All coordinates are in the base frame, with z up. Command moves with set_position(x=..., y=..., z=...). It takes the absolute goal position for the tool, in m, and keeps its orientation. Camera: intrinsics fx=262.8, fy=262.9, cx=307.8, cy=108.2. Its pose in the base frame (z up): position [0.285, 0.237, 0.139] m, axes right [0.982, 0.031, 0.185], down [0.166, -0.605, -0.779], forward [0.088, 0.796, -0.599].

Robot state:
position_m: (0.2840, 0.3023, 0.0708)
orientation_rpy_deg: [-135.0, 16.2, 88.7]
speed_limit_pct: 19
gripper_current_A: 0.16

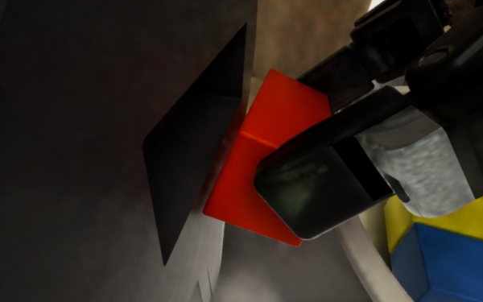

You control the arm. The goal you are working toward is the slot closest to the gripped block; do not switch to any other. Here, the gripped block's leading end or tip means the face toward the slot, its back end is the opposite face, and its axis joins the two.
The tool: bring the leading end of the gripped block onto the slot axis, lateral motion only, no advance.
set_position(x=0.2840, y=0.2870, z=0.0873)
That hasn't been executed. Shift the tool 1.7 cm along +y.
set_position(x=0.2840, y=0.3193, z=0.0708)
